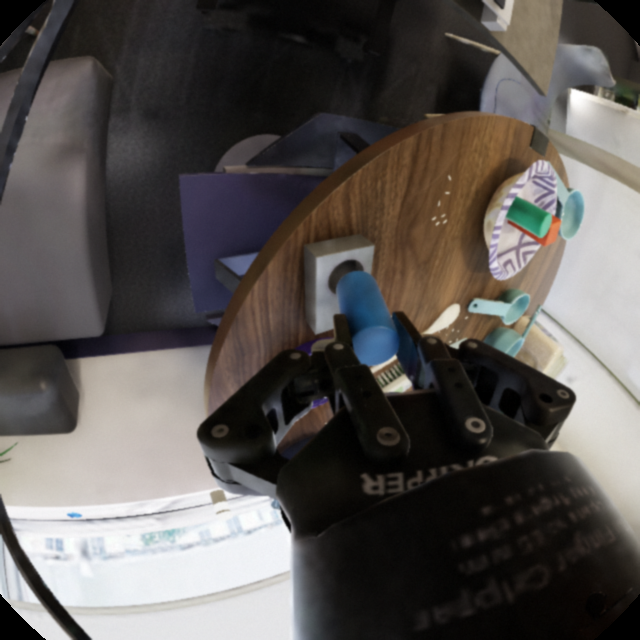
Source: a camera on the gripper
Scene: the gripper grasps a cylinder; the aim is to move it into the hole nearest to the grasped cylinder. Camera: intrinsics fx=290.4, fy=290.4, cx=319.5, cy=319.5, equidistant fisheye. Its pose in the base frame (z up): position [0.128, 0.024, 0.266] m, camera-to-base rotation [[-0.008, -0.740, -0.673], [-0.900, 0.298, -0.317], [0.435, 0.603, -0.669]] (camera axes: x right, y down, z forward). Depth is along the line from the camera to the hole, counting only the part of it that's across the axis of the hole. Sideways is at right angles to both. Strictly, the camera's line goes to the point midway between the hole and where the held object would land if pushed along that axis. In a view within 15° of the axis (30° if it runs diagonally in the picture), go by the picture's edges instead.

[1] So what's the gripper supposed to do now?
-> Tilt the cylinder's back end 14° right and 18° away from the camera, pivoting on its leading end. Then guide it straight in.

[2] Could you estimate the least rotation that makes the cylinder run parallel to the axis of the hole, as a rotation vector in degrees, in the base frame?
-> [22, -5, 0]

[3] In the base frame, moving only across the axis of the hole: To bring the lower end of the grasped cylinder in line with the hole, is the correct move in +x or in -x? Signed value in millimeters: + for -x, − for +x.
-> -0.3

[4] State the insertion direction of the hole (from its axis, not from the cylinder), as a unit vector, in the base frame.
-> [0.00, 0.00, -1.00]
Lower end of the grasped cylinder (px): (356,288)
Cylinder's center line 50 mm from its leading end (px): (370,335)
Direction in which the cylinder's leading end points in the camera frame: [-0.06, -0.61, 0.79]
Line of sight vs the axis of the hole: 45°
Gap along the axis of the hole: 14.5 mm
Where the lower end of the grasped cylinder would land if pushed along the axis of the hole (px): (346,278)
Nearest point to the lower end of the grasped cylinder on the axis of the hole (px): (356,288)
